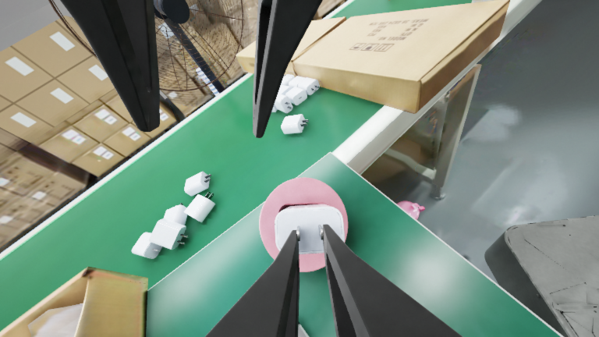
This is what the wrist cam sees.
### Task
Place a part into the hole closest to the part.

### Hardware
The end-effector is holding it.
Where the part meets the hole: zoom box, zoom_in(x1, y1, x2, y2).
zoom_in(240, 150, 390, 300)
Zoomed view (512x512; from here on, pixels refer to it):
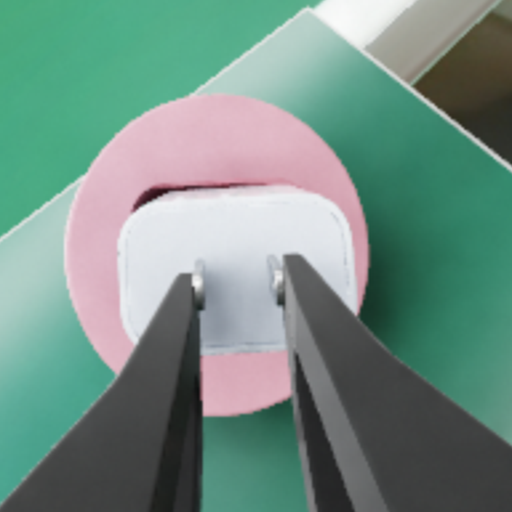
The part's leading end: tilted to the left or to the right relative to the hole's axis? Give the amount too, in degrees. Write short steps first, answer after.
Leading end at (232, 244)
50 mm back along its center line: (237, 282)
If it were straight, that would be at (309, 246)
The difference has a component of 69.6 px to the left
At about 5.68 px/mm, that's 69.6 / 5.68 = 12.3 mm
Its rear end leans asin(12.3 / 50) = 14° that way, so its leading end points to the right
Answer: right, 14 degrees
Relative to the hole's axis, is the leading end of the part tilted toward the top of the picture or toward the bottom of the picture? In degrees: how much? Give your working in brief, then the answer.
Leading end at (232, 244)
50 mm back along its center line: (237, 282)
If it were straight, that would be at (309, 246)
The difference has a component of 35.0 px toward the bottom of the picture
At about 6.2 px/mm, that's 35.0 / 6.2 = 5.6 mm
Its rear end leans asin(5.6 / 50) = 6° that way, so its leading end points toward the top of the picture
Answer: up, 6 degrees
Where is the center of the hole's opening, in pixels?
(225, 245)
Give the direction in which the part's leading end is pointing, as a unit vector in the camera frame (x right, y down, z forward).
[0.03, 0.14, 0.99]
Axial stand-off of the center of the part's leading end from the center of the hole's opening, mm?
Unclear when looking along the axis: roughly 1 to 19 mm. A look from the side would settle it.
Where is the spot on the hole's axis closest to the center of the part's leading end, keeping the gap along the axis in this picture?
(232, 245)
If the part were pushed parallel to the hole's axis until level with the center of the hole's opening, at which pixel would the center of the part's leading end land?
(225, 244)
